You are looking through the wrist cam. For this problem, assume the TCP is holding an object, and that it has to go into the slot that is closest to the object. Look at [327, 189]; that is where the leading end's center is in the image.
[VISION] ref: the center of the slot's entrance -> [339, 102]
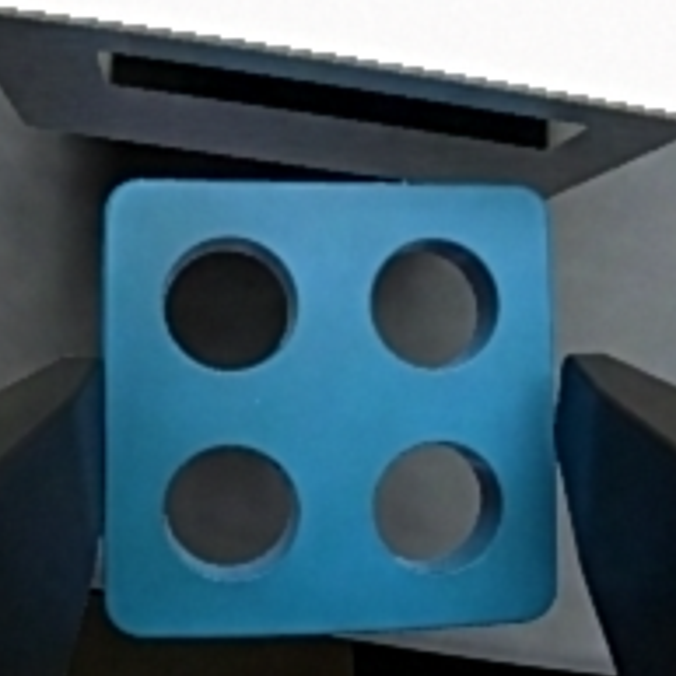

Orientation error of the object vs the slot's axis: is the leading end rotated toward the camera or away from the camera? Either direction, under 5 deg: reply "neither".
neither
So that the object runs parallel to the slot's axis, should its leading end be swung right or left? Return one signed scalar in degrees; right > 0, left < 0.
8
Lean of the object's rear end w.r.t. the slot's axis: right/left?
Right
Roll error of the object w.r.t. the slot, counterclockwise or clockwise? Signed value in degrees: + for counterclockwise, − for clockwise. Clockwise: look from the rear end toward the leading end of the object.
0
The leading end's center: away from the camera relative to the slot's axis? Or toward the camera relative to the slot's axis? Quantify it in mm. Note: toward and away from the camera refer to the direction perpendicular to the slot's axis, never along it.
Away, 0.2 mm
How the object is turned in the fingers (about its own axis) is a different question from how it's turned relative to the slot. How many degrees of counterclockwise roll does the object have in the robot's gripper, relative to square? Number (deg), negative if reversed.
-6
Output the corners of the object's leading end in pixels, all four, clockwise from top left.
[110, 178], [543, 184], [518, 200], [115, 194]
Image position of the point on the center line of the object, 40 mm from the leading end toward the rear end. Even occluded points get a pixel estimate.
[331, 586]
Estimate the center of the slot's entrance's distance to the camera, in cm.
11.6 cm
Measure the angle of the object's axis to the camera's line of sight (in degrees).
79 deg
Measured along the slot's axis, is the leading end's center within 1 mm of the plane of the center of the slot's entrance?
No
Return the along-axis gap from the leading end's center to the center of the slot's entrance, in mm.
9.1 mm
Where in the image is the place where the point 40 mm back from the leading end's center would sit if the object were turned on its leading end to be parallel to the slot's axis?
[277, 581]
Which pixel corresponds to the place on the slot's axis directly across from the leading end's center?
[328, 189]
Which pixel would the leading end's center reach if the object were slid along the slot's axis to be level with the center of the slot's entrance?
[337, 103]
